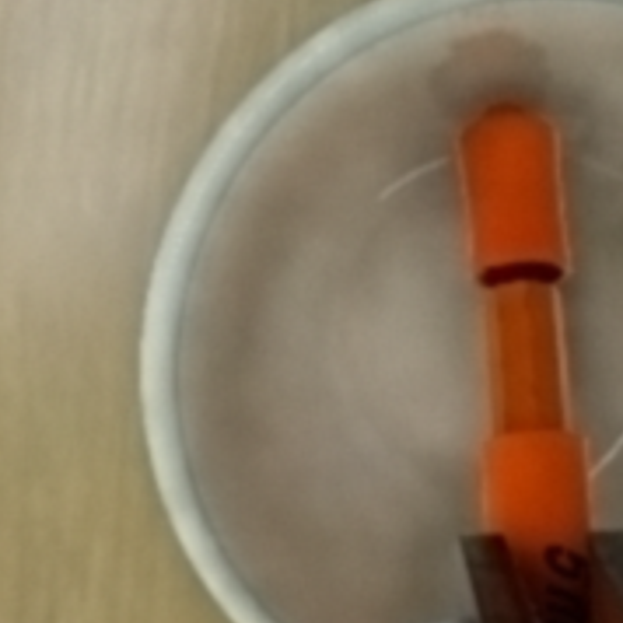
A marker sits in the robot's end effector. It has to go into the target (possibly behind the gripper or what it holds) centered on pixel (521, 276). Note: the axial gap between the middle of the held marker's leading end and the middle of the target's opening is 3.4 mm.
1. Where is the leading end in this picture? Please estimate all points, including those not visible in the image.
(522,295)
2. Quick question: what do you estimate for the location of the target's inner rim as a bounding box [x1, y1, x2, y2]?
[480, 261, 563, 289]
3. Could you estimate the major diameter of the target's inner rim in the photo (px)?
84
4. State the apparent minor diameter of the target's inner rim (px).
27
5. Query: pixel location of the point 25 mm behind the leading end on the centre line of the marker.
(532,432)
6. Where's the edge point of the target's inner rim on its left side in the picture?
(479,280)
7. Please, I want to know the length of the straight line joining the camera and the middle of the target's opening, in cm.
18.7 cm
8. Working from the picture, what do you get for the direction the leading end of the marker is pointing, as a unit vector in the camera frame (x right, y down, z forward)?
[-0.02, -0.97, 0.24]
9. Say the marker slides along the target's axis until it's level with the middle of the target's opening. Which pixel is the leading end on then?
(520,277)
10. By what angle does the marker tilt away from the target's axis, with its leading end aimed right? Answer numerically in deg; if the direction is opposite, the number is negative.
0
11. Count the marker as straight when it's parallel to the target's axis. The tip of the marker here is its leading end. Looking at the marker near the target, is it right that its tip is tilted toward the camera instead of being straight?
No
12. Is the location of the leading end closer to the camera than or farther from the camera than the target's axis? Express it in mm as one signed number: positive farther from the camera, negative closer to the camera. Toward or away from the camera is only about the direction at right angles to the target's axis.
0.5
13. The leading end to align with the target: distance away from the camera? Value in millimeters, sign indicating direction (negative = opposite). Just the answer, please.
-0.5
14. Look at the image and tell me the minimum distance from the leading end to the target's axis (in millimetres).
0.6
